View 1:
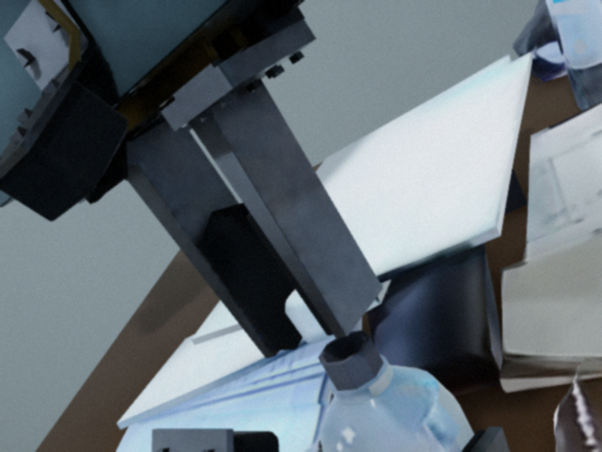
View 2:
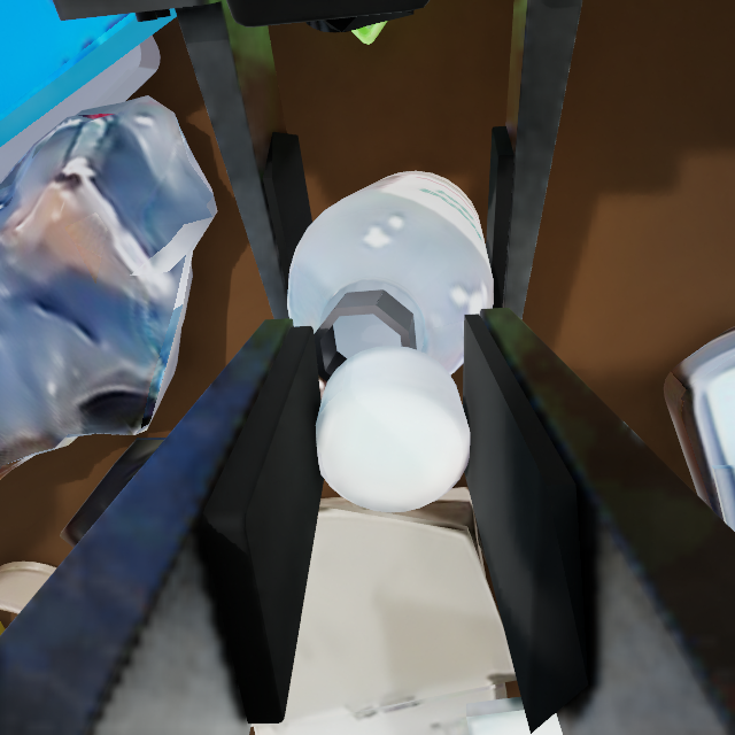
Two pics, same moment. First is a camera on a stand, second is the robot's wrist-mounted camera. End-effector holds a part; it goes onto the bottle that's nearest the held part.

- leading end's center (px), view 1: (334, 320)
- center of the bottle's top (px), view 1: (343, 347)
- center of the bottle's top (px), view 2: (361, 354)
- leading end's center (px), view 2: (390, 410)
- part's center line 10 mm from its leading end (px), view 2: (391, 443)
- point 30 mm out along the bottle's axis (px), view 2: (316, 458)
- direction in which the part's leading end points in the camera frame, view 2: [0.03, -0.39, 0.92]
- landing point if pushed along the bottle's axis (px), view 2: (394, 395)
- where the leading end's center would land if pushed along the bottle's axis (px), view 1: (342, 333)
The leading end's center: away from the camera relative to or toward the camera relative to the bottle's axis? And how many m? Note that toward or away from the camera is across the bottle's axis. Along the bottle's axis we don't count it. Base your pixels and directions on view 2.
away, 0.0053 m
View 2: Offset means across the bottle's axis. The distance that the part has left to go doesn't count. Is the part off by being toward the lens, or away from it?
Away from the lens, 5.3 mm.
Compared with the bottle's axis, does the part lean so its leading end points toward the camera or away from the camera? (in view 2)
away
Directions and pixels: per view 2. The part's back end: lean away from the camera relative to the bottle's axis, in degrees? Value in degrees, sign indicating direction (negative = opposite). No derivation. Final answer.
-3
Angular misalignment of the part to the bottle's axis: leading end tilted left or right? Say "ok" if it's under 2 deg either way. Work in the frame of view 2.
left
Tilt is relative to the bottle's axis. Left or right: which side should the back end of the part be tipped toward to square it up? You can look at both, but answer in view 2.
Left
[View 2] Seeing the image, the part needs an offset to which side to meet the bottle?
The left
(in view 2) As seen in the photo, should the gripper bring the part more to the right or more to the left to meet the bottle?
It should bring it more to the left.
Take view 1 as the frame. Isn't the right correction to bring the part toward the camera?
Yes
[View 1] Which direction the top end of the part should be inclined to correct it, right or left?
It should be inclined to the right.
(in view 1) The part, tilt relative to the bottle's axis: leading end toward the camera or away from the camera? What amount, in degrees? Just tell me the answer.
toward, 5 deg
